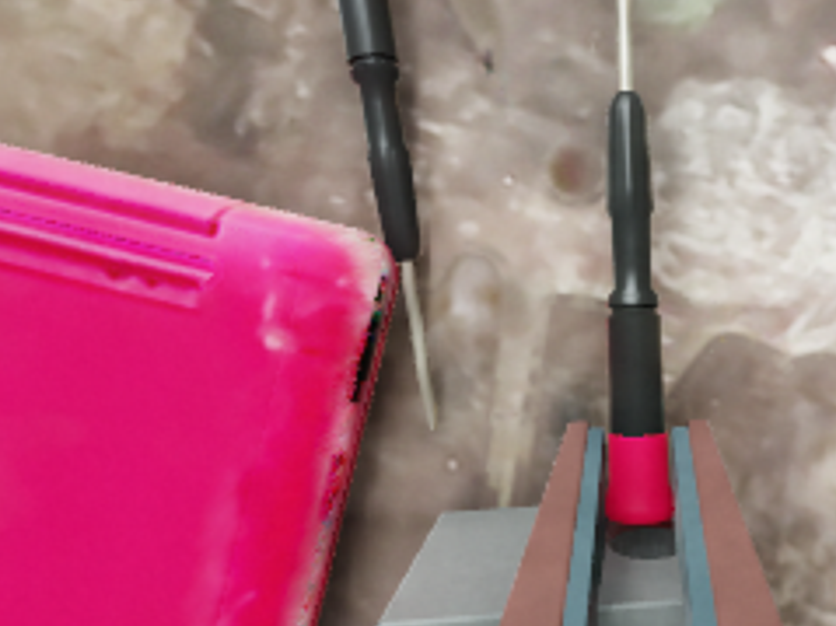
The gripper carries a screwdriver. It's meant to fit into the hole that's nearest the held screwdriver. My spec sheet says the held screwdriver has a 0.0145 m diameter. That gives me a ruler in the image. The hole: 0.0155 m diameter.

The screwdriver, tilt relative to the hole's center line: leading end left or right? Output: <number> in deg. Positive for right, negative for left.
0
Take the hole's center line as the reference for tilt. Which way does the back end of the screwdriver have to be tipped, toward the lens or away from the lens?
Toward the lens
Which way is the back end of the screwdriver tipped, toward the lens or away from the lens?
Away from the lens
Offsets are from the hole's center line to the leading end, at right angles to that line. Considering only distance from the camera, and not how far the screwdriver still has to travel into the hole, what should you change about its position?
Move it closer to the camera
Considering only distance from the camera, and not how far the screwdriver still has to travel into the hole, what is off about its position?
It is too far from the camera
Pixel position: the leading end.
(640, 513)
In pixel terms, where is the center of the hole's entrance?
(649, 542)
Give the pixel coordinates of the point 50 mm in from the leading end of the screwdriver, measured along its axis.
(631, 261)
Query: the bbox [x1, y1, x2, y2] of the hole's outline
[609, 527, 690, 559]
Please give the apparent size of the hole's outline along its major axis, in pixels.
82 px
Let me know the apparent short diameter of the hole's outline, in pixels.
32 px
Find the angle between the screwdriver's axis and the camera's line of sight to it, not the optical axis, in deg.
75 degrees
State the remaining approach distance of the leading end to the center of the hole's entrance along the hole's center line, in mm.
4.1 mm
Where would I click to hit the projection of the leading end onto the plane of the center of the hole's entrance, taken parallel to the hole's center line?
(641, 534)
